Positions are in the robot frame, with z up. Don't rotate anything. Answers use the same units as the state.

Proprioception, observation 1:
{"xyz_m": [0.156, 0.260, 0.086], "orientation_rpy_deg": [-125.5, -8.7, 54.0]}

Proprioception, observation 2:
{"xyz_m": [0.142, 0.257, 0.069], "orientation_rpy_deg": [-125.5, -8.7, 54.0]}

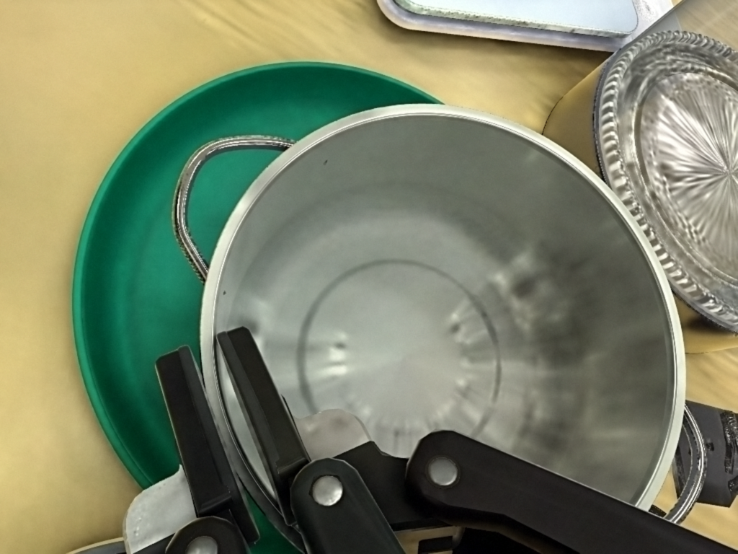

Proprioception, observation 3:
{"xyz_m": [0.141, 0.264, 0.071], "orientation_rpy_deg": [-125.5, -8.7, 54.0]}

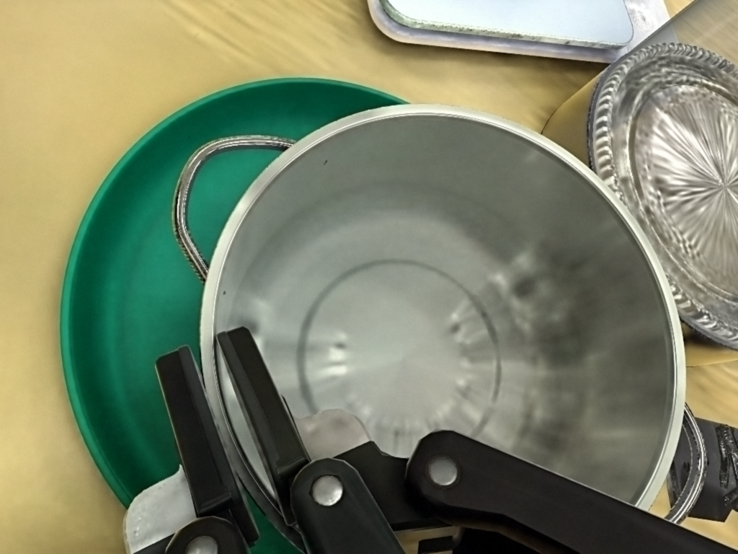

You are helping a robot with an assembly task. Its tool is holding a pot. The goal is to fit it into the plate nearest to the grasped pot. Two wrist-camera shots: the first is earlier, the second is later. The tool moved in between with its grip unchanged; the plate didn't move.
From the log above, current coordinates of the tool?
[0.141, 0.264, 0.071]
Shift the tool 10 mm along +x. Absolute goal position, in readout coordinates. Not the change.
[0.151, 0.264, 0.071]
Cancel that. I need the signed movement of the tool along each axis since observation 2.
[-0.001, 0.007, 0.002]
